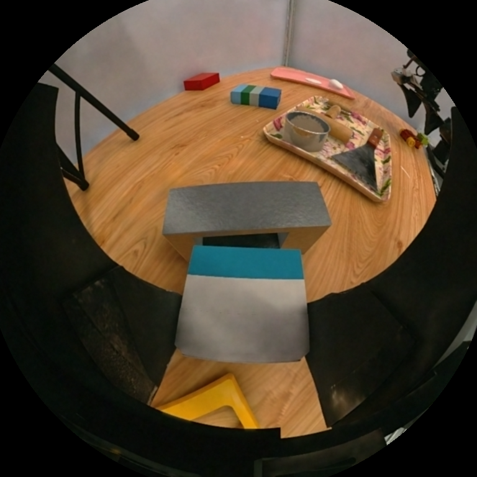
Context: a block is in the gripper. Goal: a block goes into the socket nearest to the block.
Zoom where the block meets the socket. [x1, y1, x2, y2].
[120, 140, 350, 370]
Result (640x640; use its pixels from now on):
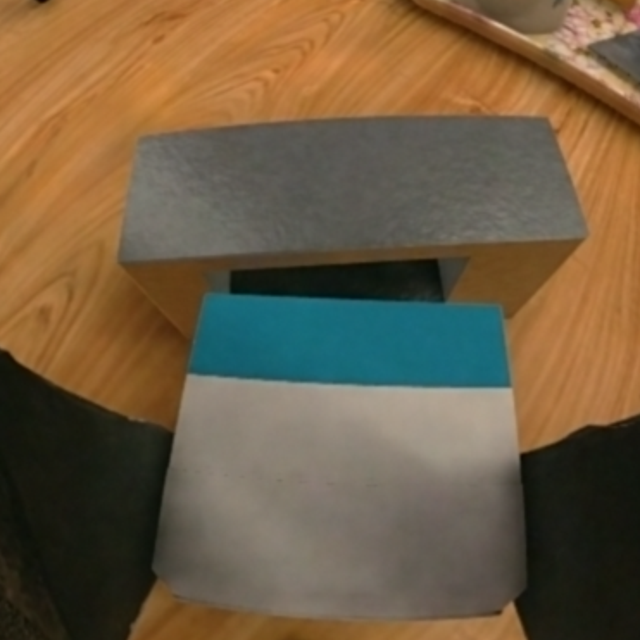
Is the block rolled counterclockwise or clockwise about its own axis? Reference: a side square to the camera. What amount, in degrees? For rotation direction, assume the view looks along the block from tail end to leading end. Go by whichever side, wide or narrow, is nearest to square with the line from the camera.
0°
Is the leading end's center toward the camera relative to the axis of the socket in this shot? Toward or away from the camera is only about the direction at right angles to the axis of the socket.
yes
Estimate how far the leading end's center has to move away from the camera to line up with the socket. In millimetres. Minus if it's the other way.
10.4
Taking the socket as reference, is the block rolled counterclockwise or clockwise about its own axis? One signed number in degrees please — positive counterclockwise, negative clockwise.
0
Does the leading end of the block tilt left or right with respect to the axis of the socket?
right
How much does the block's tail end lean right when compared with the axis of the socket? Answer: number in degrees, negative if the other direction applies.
-6
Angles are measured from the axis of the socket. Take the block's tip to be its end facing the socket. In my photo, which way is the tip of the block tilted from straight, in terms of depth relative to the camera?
Away from the camera
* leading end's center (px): (351, 336)
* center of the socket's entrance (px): (337, 290)
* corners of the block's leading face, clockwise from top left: (204, 293), (501, 305), (468, 369), (231, 359)
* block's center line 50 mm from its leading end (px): (340, 556)
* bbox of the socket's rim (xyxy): [200, 255, 471, 317]
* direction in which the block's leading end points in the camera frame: [0.06, -0.81, 0.59]
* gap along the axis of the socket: 16.2 mm
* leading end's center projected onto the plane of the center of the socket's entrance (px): (346, 274)
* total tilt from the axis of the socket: 14°
